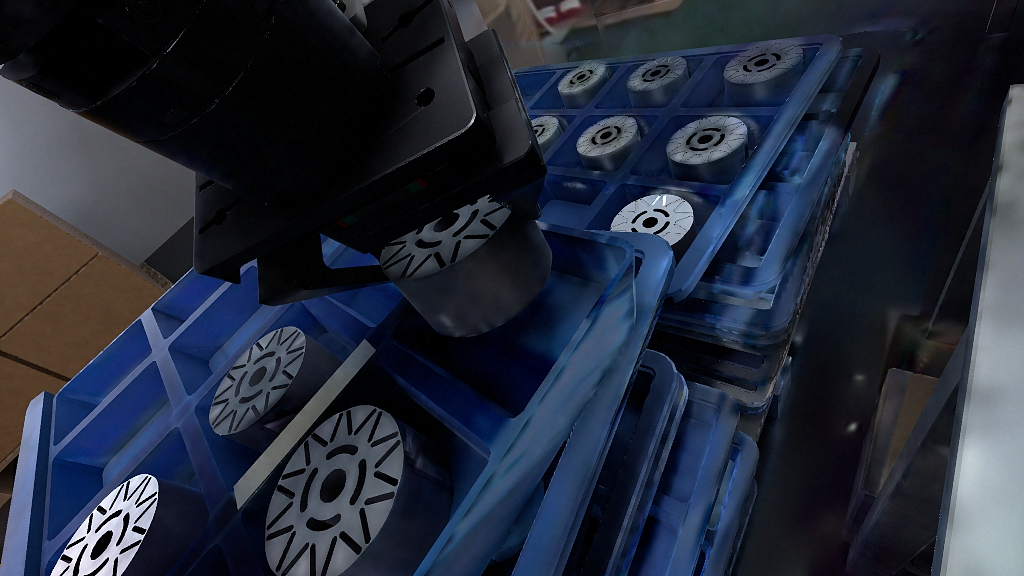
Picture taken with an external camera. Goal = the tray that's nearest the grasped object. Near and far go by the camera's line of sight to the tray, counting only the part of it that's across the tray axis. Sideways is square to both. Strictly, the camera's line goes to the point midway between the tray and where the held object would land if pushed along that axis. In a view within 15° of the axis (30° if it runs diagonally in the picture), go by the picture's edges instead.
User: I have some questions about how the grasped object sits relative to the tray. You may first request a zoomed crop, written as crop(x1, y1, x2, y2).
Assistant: crop(280, 70, 710, 500)
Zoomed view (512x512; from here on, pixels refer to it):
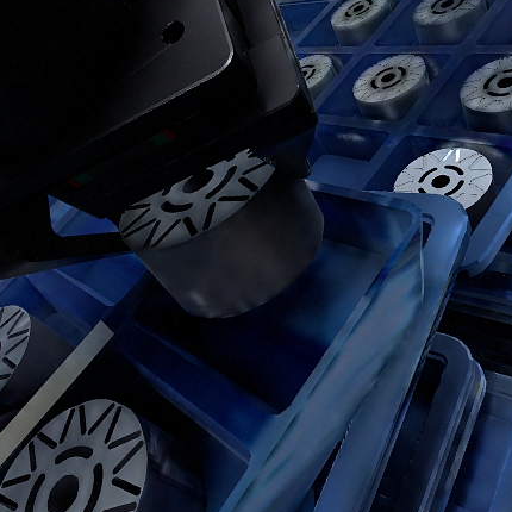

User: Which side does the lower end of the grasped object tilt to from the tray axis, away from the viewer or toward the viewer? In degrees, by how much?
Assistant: Toward, 5.5°

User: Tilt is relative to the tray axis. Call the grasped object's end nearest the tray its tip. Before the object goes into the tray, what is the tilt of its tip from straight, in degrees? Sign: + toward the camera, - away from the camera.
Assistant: +5.5°

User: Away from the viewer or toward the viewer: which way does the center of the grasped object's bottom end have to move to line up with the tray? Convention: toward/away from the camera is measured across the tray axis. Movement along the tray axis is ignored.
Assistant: Toward

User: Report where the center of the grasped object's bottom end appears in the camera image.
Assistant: (246, 251)

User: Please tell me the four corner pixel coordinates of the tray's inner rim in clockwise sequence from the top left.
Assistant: (246, 175), (419, 212), (279, 422), (125, 319)

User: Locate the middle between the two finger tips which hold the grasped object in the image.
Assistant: (220, 203)

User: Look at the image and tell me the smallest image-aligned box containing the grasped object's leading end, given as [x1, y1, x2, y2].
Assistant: [174, 194, 323, 318]

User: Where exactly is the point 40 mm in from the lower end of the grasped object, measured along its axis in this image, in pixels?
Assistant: (198, 182)

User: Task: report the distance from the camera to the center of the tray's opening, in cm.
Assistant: 22.9 cm

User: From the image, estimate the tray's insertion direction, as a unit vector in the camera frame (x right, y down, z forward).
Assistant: [0.43, 0.60, 0.67]

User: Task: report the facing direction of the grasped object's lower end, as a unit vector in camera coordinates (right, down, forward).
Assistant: [0.44, 0.67, 0.60]

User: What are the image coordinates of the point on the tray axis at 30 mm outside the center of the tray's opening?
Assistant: (226, 228)

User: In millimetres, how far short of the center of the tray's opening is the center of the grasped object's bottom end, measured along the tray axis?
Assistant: 10.2 mm

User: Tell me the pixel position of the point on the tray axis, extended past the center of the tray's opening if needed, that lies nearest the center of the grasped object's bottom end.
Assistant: (248, 257)

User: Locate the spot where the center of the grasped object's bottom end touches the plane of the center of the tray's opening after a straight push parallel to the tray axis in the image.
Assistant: (257, 264)
